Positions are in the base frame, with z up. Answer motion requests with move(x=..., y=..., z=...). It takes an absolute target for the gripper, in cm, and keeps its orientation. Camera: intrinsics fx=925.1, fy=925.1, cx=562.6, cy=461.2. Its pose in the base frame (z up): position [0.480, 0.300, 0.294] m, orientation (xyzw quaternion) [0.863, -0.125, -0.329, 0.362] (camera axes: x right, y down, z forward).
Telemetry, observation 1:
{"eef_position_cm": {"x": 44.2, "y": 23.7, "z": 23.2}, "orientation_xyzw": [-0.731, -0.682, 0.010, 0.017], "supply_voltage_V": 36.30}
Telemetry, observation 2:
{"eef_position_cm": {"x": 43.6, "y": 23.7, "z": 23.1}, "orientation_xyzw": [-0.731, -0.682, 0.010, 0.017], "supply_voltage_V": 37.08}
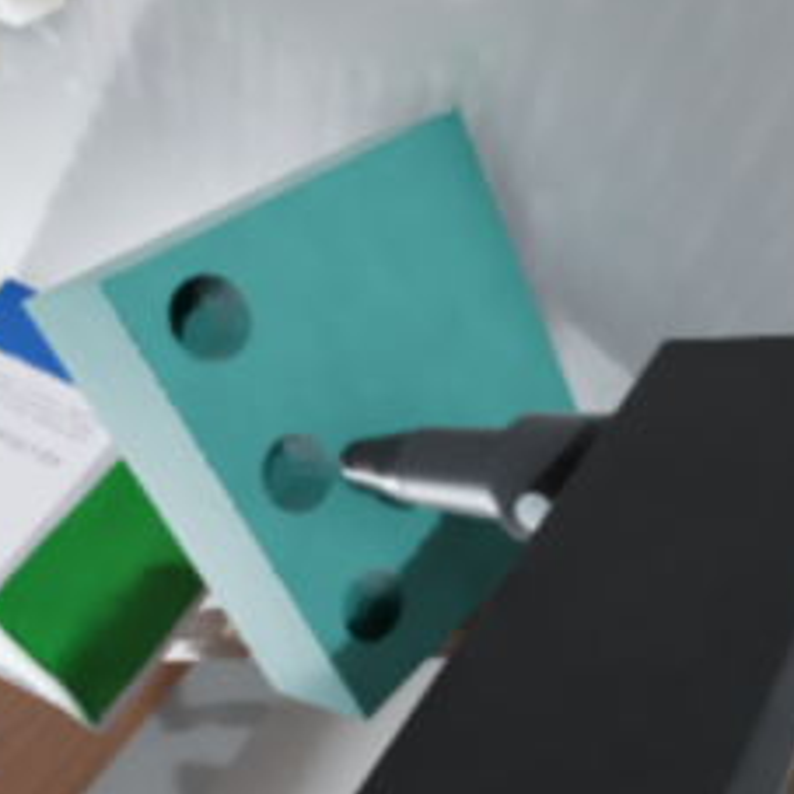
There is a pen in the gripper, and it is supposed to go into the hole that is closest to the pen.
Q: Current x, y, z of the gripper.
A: {"x": 43.6, "y": 23.7, "z": 23.1}
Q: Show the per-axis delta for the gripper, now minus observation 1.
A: {"x": -0.6, "y": 0.0, "z": -0.1}
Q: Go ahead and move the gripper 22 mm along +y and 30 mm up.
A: move(x=43.6, y=25.9, z=26.1)
